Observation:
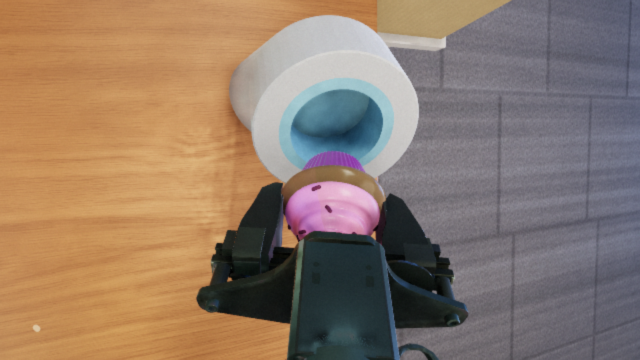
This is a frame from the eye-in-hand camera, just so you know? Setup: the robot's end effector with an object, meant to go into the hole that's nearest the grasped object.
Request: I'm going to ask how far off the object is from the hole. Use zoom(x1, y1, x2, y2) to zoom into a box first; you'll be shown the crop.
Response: zoom(200, 20, 450, 270)
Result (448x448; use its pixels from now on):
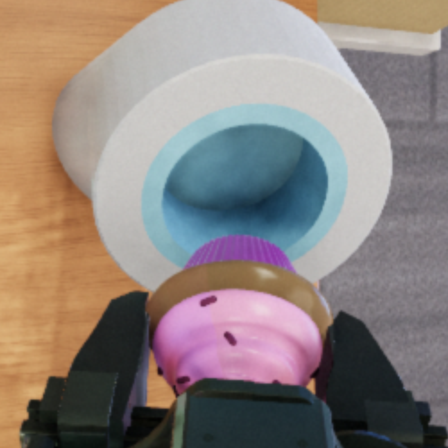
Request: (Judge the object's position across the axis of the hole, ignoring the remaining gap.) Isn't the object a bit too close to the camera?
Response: No
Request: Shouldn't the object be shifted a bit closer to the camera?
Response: Yes
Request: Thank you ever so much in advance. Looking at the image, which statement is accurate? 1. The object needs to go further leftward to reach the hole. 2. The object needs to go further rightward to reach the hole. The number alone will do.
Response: 2
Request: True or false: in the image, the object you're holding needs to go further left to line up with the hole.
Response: False
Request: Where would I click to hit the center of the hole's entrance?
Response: [245, 199]
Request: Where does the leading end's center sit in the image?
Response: [239, 270]
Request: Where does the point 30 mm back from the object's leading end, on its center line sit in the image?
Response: [237, 349]
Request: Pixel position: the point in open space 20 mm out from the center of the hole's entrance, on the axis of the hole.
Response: [258, 239]
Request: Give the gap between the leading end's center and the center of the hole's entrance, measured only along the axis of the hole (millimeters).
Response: 23.0 mm
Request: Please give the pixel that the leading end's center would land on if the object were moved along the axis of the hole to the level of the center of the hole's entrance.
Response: [226, 223]
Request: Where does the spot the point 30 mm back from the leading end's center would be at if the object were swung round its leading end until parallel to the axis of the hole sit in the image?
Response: [260, 344]
